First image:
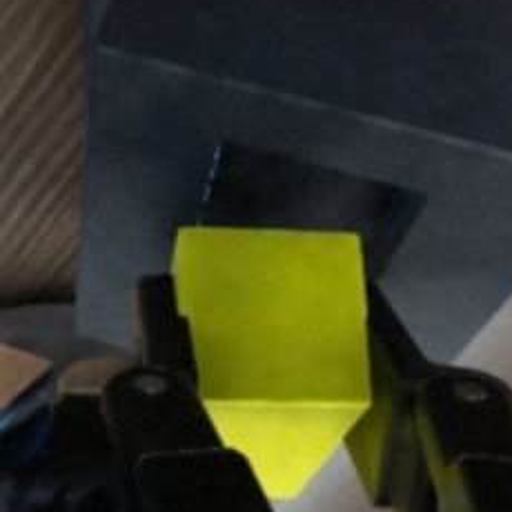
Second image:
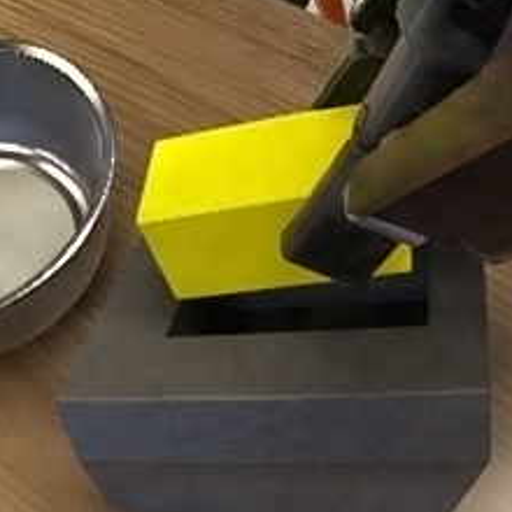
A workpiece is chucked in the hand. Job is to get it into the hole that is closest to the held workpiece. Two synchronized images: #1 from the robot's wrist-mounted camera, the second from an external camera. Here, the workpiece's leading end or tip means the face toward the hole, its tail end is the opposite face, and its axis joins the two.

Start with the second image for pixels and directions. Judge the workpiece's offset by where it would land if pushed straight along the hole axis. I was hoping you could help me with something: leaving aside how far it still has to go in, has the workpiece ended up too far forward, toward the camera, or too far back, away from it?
back

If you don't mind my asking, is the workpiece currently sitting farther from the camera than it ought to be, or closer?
farther

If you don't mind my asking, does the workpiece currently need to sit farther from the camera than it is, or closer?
closer

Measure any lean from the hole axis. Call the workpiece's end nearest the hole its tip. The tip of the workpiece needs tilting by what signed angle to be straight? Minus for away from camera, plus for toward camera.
+13°

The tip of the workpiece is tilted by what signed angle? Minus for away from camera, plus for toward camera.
-13°

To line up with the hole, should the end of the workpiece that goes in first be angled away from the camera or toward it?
toward

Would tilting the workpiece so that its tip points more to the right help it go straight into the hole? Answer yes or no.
no

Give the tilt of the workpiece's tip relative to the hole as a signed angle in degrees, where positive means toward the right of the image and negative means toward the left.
+6°

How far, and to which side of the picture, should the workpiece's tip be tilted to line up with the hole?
6° to the left
